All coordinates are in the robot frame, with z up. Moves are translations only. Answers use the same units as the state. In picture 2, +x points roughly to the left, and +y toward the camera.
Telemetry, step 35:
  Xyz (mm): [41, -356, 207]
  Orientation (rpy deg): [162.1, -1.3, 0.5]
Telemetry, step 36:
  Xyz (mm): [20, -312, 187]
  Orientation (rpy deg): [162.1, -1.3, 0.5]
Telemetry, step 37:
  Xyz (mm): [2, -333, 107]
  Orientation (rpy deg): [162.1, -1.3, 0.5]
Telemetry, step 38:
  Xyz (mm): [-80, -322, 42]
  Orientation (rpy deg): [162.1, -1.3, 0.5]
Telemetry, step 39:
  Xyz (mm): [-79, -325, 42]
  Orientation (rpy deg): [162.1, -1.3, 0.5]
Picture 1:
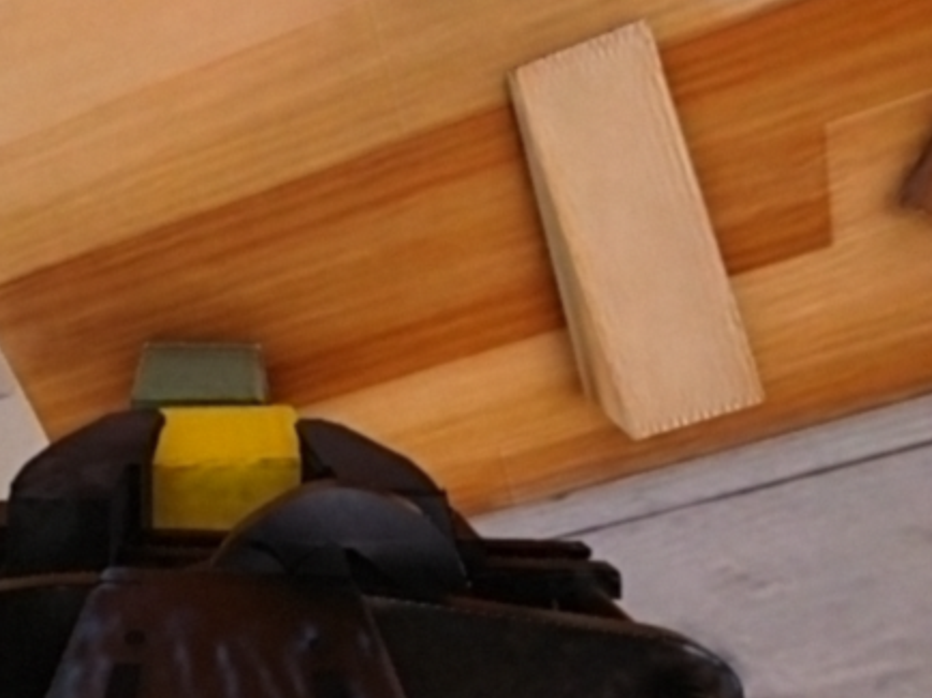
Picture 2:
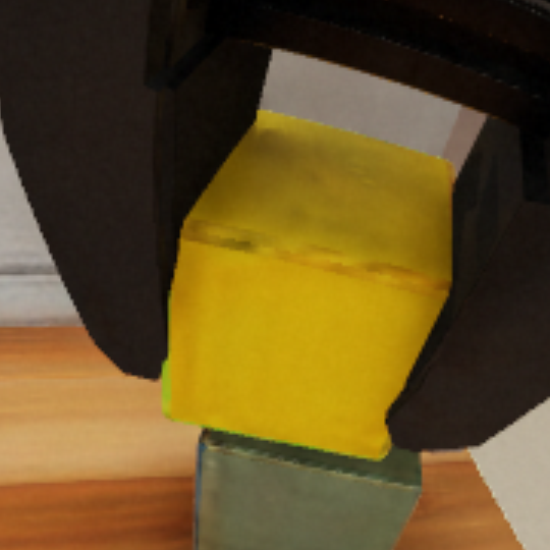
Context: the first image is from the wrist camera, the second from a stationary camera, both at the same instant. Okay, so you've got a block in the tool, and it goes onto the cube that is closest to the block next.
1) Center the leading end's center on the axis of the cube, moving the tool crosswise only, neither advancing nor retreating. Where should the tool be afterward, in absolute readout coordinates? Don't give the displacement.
[-85, -325, 42]
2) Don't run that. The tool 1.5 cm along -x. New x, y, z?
[-94, -325, 42]
